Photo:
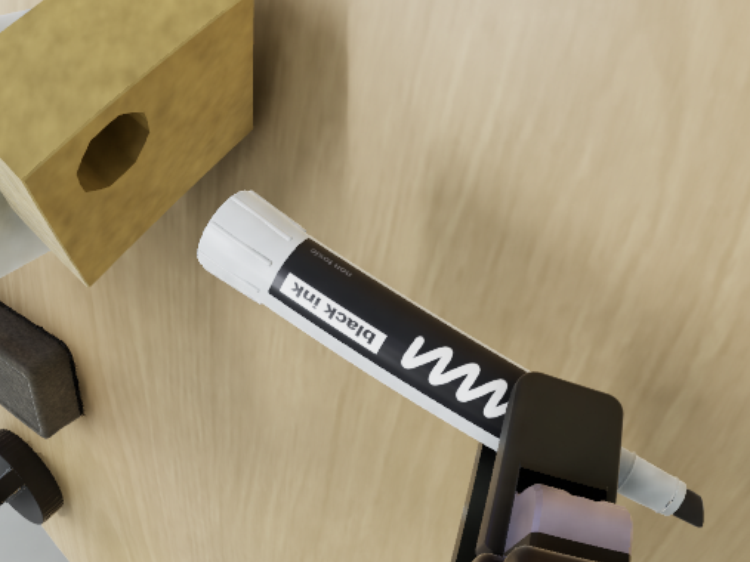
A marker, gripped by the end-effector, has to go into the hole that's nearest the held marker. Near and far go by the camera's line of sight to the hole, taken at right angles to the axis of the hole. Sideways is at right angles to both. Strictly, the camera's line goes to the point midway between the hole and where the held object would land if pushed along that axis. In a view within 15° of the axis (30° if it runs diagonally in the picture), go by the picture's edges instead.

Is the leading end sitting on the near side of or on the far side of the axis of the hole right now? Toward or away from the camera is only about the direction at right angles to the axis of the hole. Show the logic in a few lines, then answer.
Leading end at (224,227), hole at (114,152)
Gap along the axis ≈ 35.7 mm
Pushed straight in, it lands at (116,132)
Its miss has a component of 11.4 px to the near side
Scale that way ≈ 2.07 px/mm
Offset = 11.4 / 2.07 = 5.5 mm
Answer: near side
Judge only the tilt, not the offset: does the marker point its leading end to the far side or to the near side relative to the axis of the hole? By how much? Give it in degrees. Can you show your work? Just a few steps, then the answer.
If it were straight, the marker would be seen about 71° from end-on
It's seen about 69° from end-on
Its rear end leans 71 - 69 = 2° to the near side, so its leading end points to the far side
Answer: far side, 2°
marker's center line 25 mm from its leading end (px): (318,291)
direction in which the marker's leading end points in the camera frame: [-0.85, -0.50, 0.16]
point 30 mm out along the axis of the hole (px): (201,230)
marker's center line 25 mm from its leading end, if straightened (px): (314,299)
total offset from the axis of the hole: 6.7 mm
